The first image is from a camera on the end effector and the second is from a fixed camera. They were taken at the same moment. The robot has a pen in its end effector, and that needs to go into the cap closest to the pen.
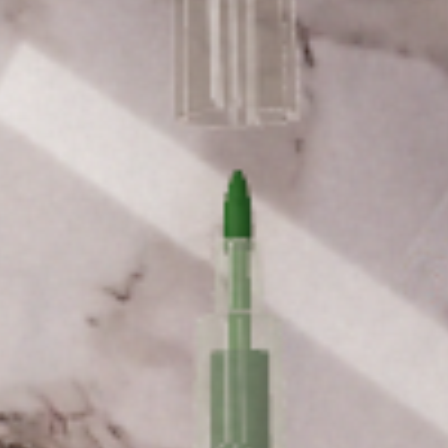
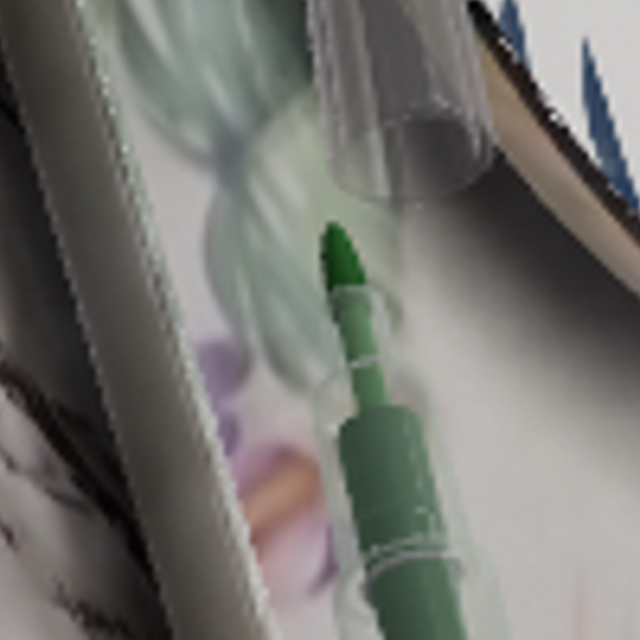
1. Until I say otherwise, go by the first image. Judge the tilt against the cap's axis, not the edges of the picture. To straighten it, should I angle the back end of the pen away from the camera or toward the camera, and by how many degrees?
Away from the camera, 3 degrees

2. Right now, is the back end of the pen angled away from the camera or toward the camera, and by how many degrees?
Toward the camera, 3 degrees

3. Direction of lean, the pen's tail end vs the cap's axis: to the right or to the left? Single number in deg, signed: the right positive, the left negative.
-1

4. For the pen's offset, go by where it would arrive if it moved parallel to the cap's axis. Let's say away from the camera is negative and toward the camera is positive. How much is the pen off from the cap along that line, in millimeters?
-5.6 mm
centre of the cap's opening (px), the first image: [236, 117]
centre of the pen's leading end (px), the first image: [237, 169]
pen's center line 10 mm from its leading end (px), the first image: [238, 283]
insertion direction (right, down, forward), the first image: [-0.04, -1.00, -0.06]
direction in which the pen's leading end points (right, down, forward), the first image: [-0.02, -1.00, 0.00]
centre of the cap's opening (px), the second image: [413, 157]
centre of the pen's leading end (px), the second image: [331, 222]
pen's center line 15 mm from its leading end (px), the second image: [375, 416]
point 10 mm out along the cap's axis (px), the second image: [435, 287]
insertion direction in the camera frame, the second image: [-0.24, -0.75, 0.62]
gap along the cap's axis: 3.6 mm
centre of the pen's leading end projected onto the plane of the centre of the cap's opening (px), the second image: [324, 176]
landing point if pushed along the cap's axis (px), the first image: [236, 128]

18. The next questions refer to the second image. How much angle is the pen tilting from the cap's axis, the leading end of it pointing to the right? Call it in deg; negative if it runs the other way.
-3
